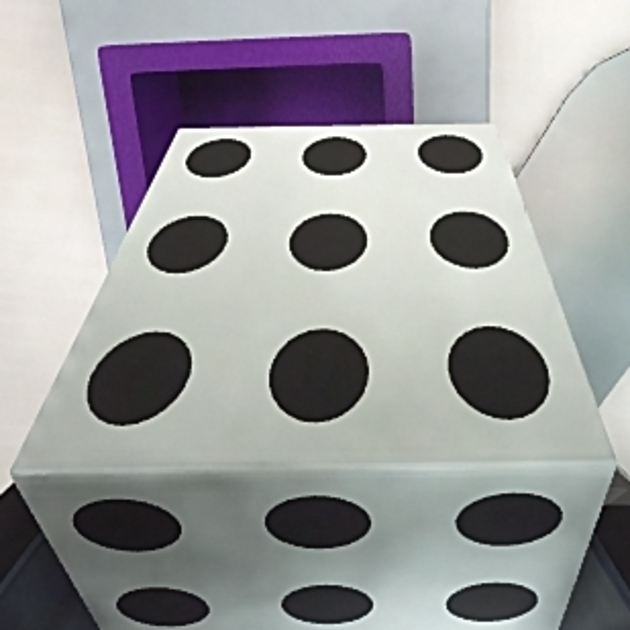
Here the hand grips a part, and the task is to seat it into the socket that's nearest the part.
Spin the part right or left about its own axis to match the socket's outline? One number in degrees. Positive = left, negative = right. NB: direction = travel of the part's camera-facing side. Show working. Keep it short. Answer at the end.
Across its leading end, its midline runs from (202,242) to (483,238)
Matched to the socket, that would run from (202,246) to (483,234)
So it's rolled about 2° right
So: +2
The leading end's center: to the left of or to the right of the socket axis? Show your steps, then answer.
Leading end at (342,240), socket at (266,184)
Gap along the axis ≈ 28.3 mm
Pushed straight in, it lands at (349,180)
Its miss has a component of 78.4 px right
Scale that way ≈ 4.0 px/mm
Offset = 78.4 / 4.0 = 19.6 mm
So: right
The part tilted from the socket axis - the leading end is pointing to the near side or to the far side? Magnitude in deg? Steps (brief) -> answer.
If it were straight, the part would be seen about 31° from end-on
It's seen about 45° from end-on
Its back end leans 45 - 31 = 14° to the far side, so its leading end points to the near side
So: near side, 14°
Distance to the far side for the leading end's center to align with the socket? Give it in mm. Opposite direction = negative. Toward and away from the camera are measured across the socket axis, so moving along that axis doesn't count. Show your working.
Leading end at (342,240), socket at (266,184)
Gap along the axis ≈ 28.3 mm
Pushed straight in, it lands at (349,180)
Its miss has a component of 25.4 px to the near side
Scale that way ≈ 3.67 px/mm
Offset = 25.4 / 3.67 = 6.9 mm
So: +6.9
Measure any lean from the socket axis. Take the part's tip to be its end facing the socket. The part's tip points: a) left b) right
a
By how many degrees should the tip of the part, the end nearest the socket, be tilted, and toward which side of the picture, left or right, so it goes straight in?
5° to the right
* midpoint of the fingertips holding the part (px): (334,370)
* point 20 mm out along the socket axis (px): (249,224)
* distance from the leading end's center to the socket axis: 20.8 mm
